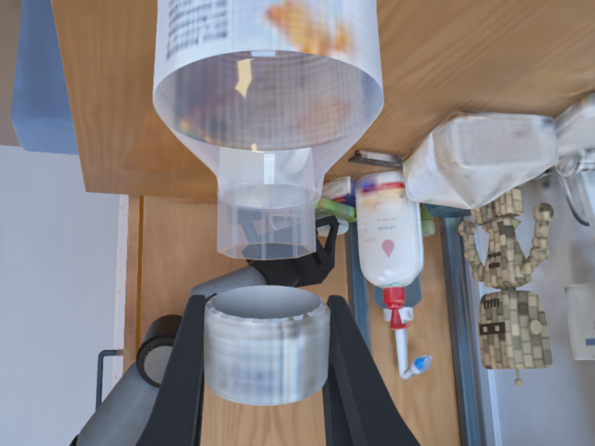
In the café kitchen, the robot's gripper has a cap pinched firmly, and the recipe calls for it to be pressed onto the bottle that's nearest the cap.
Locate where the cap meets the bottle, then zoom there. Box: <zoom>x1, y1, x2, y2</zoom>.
<zoom>150, 160, 420, 430</zoom>
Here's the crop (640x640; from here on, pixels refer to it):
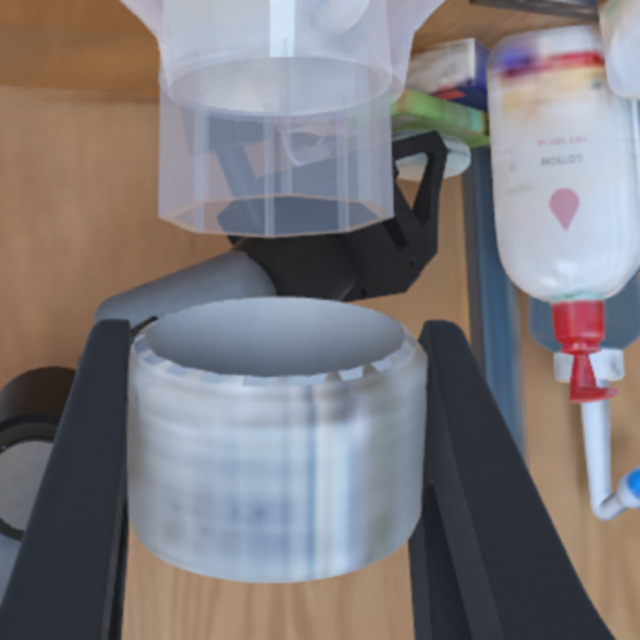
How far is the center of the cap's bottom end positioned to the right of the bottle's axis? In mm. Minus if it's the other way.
-0.3
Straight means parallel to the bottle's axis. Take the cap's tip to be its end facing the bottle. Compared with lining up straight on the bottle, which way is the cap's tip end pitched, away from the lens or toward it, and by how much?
Toward the lens, 24°
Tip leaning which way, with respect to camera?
Toward the camera.
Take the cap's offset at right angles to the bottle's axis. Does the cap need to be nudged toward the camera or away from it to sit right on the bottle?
Away from it
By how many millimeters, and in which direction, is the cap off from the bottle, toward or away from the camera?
6.0 mm toward the camera
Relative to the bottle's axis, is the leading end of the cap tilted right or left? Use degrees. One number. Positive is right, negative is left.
1
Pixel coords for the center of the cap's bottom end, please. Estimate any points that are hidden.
x=275, y=332
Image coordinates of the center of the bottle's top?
x=277, y=217
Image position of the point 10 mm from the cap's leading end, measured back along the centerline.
x=275, y=431
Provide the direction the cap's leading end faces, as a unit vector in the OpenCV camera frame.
[0.01, -0.99, -0.17]
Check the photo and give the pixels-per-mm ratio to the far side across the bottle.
1.8
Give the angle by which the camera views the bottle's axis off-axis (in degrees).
79 degrees
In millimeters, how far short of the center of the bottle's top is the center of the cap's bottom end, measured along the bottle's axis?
12.5 mm
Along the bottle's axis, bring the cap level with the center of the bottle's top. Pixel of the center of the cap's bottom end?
x=274, y=205
